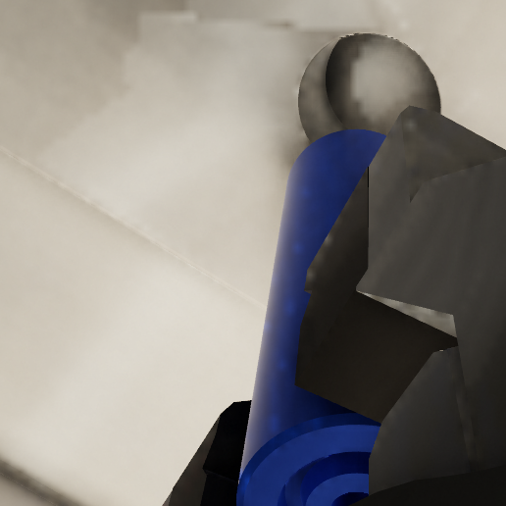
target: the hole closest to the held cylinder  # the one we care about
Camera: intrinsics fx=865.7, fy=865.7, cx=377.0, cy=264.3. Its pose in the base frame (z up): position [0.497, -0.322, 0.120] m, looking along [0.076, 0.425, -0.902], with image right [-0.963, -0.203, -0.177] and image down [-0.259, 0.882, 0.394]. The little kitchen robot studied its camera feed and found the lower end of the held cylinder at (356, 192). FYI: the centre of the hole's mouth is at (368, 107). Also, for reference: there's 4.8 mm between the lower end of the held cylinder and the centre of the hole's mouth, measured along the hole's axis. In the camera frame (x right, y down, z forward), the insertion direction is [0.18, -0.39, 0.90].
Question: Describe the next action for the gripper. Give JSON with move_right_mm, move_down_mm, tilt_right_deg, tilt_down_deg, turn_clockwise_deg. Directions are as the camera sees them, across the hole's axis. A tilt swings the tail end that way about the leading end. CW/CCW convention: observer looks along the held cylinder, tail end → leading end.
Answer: {"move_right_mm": 0.6, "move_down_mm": -8.9, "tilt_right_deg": -11, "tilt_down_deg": -7, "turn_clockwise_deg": 0}

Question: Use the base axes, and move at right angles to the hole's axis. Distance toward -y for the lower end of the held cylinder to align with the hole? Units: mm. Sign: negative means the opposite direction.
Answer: 9

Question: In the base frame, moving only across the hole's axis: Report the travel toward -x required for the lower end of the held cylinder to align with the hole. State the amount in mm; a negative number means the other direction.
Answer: -1

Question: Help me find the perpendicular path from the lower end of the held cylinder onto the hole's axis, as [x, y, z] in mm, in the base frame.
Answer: [1.3, -8.9, 0.0]

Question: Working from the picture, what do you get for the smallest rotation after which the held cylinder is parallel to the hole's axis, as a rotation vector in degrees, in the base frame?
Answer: [4, 13, 0]

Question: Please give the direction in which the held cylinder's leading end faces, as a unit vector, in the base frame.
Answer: [0.22, -0.07, -0.97]

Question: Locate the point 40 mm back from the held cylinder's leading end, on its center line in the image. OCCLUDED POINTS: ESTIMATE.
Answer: (356, 420)

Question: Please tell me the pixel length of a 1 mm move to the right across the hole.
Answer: 8.4

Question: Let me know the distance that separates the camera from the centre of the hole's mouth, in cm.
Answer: 10.3 cm

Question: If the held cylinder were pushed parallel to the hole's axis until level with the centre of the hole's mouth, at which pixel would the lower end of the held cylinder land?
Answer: (364, 180)

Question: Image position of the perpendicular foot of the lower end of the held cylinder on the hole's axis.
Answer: (360, 117)

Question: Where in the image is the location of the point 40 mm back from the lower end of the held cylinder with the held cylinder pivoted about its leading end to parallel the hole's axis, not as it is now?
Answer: (249, 364)
